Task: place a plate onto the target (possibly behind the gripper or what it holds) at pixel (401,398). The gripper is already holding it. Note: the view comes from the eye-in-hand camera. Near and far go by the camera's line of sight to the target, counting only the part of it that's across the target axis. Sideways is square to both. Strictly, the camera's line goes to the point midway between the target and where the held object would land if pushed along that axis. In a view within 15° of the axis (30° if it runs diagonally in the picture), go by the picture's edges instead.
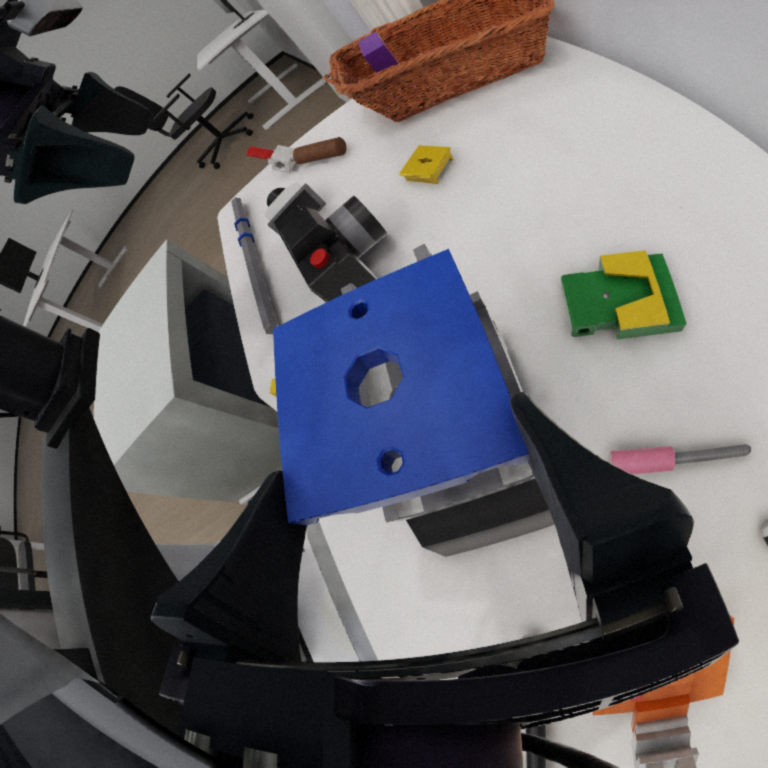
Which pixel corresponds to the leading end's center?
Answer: (385,388)
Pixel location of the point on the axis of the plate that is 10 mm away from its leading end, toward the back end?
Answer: (375,379)
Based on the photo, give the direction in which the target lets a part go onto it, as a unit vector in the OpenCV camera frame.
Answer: [0.46, 0.27, 0.84]
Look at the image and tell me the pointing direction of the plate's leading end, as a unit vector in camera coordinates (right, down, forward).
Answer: [0.39, 0.38, 0.84]
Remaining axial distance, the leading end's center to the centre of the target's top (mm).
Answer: 14.4 mm
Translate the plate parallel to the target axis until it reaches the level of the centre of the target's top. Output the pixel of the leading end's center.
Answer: (400,397)
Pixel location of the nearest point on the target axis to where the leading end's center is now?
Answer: (385,389)
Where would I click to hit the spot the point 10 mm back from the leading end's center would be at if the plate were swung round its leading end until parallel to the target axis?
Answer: (373,381)
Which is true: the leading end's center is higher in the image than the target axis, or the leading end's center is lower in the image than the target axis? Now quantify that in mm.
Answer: Higher, 0.1 mm
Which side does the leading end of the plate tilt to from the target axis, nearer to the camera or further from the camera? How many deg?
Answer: Further, 1 degree
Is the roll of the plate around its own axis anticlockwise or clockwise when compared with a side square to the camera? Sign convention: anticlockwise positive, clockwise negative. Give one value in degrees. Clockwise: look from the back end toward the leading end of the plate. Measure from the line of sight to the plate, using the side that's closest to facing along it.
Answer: -30
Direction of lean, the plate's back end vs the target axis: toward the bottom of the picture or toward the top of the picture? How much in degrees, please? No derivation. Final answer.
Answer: Up, 7 degrees
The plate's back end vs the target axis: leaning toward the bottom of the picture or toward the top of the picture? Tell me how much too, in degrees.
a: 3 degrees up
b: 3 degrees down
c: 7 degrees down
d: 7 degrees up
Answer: d
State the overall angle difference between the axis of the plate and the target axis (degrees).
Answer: 7 degrees
